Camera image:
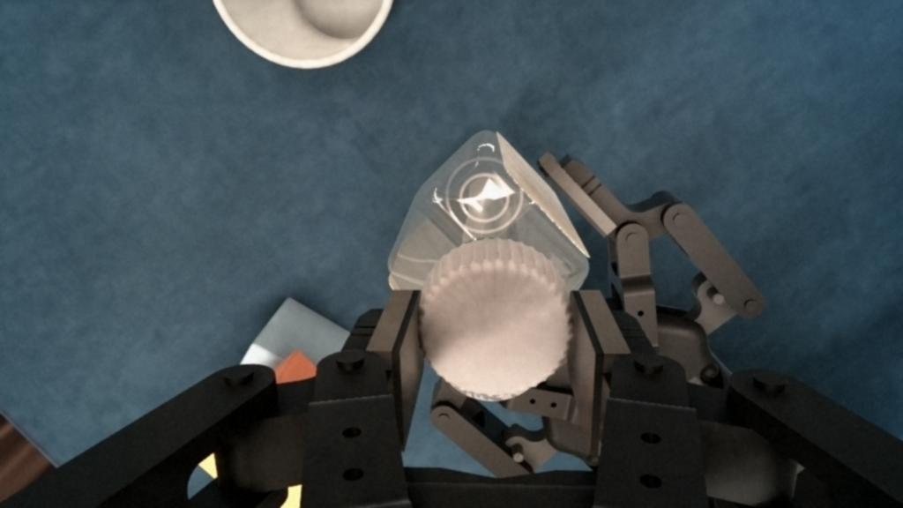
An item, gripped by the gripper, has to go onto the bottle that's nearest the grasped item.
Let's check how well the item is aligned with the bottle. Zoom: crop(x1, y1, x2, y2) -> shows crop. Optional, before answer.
crop(340, 138, 710, 508)
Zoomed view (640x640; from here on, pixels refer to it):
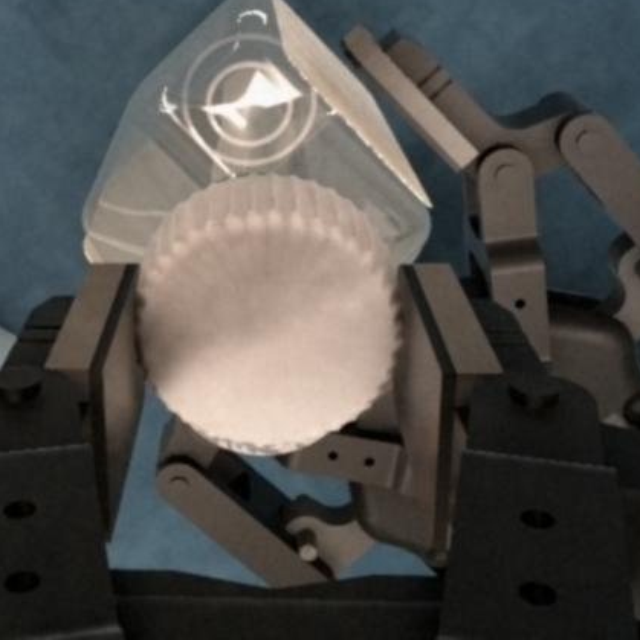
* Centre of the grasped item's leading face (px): [265, 289]
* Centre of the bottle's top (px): [262, 370]
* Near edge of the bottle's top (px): [258, 280]
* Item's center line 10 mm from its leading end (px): [266, 323]
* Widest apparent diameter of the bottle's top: 194 px
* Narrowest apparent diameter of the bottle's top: 173 px
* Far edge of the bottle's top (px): [267, 455]
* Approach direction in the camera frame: [0.04, -0.30, 0.95]
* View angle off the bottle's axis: 26°
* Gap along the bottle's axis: 10 mm
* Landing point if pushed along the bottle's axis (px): [264, 265]
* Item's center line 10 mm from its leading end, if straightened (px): [267, 317]
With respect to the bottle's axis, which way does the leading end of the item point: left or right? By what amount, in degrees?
Right, 1°
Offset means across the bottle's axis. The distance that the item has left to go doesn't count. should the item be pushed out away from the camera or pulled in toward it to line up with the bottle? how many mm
pushed out away from the camera, 18 mm
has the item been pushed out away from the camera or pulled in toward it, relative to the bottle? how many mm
pulled in toward the camera, 18 mm
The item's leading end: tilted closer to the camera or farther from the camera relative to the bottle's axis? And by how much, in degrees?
Closer, 6°
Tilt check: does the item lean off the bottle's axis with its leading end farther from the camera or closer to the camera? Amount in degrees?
Closer, 6°
